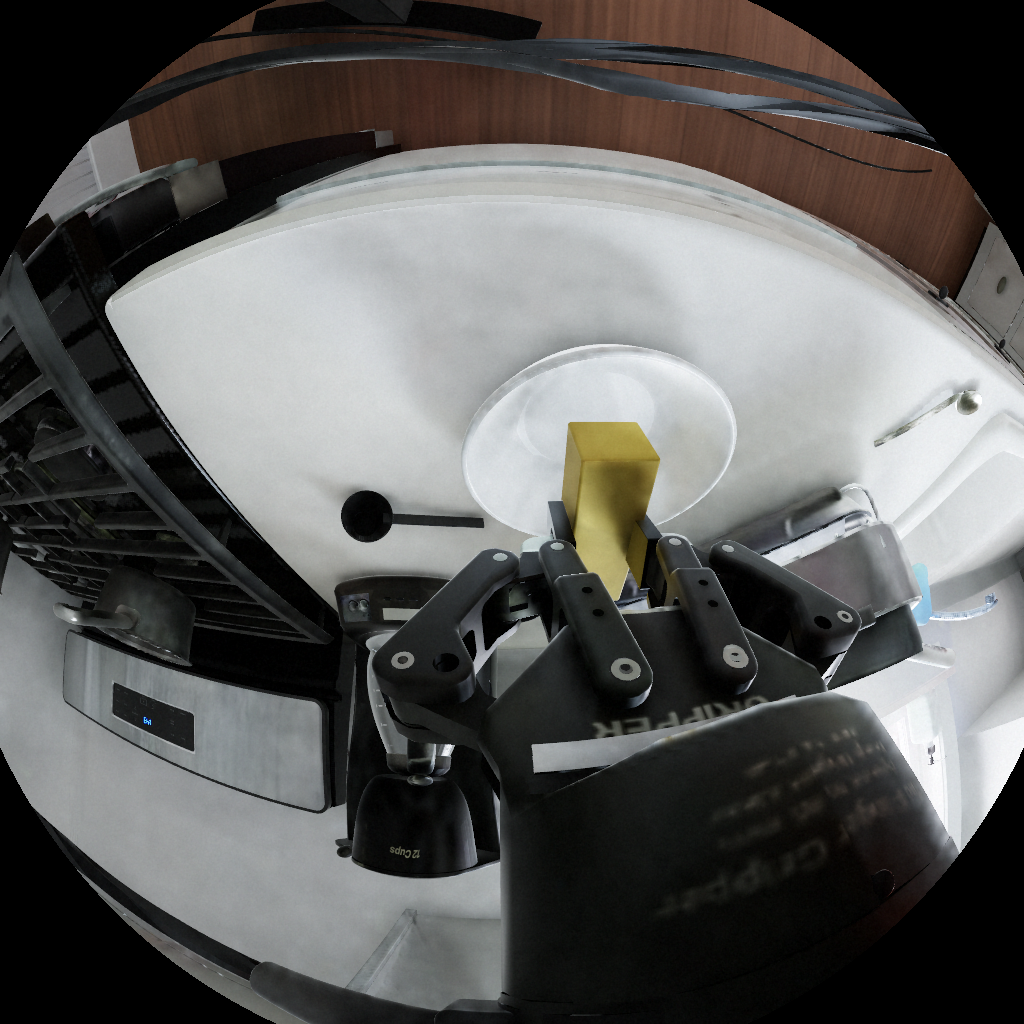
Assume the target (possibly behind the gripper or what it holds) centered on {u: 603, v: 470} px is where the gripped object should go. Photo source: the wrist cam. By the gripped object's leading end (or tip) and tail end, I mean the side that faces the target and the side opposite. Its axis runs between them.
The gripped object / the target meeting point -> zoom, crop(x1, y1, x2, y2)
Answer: crop(280, 180, 810, 710)
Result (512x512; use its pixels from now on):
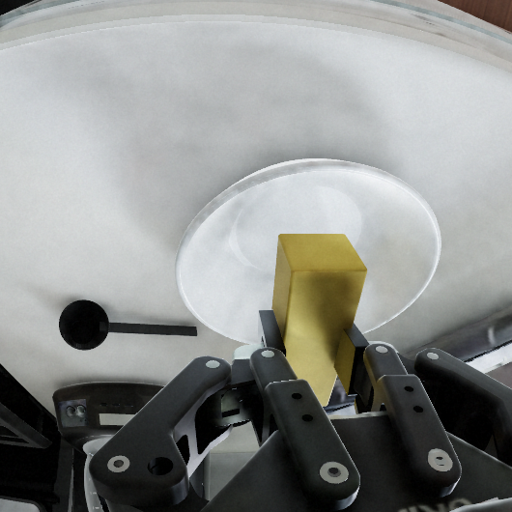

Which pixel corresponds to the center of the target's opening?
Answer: (312, 280)

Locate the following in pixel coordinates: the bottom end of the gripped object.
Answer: (301, 310)

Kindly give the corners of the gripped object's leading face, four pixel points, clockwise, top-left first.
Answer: (277, 231), (345, 232), (316, 367), (265, 369)

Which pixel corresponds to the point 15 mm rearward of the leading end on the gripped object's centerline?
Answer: (306, 333)

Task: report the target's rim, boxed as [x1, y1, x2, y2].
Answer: [182, 172, 431, 346]

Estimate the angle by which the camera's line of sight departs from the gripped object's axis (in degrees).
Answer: 42

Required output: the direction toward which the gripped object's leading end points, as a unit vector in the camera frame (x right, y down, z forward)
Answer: [-0.02, -0.67, 0.74]

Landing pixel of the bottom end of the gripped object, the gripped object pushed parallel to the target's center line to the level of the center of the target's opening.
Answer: (296, 283)

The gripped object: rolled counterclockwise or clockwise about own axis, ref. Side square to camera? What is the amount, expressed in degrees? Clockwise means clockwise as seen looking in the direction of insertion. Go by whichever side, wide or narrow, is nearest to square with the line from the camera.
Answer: 18° clockwise

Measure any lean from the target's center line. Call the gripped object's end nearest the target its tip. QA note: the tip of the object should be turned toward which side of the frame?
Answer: Right

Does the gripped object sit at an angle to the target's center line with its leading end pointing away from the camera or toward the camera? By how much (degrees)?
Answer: 13° away
